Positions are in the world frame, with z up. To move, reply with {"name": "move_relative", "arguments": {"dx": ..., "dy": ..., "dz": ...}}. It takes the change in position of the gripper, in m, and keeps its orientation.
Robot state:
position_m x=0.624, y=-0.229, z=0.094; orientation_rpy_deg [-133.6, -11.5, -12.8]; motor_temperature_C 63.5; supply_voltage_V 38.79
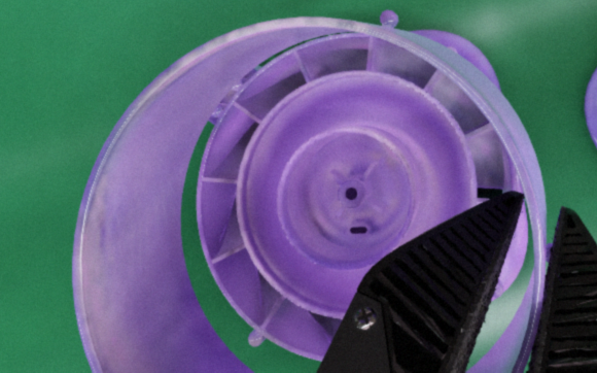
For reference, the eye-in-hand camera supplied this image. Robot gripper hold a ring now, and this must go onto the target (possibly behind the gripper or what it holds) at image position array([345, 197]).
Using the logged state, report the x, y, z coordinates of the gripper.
x=0.624, y=-0.229, z=0.094
